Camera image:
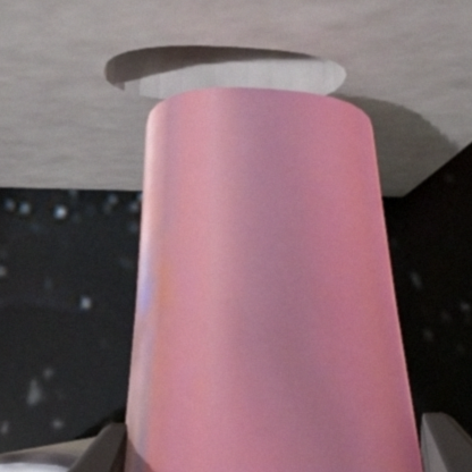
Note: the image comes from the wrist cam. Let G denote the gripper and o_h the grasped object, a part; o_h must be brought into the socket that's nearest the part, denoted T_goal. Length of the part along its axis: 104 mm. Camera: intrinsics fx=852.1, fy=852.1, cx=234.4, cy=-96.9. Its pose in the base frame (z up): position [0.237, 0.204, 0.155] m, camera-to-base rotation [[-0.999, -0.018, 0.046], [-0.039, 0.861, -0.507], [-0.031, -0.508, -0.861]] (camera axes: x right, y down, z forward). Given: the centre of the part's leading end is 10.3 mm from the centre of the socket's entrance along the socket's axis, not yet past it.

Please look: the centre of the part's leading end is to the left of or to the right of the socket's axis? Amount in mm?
5.4 mm right

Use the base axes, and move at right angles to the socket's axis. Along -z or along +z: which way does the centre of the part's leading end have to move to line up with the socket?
-z

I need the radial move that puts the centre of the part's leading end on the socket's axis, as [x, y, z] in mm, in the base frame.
[5.5, 0.2, -4.4]

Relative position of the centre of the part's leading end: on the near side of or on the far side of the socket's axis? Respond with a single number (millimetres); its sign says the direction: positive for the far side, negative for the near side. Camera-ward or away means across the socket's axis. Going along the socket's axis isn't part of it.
-4.5

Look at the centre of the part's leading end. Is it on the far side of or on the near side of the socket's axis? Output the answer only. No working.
near side

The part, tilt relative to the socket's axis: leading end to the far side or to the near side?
far side

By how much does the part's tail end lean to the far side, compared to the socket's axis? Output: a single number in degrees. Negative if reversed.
-17

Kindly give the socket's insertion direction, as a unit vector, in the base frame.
[0.04, -1.00, 0.00]

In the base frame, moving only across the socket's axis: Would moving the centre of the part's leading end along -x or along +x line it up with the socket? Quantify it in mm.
5.5 mm +x

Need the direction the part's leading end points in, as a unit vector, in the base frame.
[0.06, -0.95, -0.30]

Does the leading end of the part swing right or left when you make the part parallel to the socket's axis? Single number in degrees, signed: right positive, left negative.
1

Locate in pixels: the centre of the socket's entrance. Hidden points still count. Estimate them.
(225, 77)

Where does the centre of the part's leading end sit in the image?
(259, 132)

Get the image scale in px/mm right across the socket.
6.1

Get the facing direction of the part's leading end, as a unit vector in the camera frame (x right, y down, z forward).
[-0.01, -0.67, 0.74]

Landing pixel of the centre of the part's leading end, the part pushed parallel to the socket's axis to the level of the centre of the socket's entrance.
(258, 67)
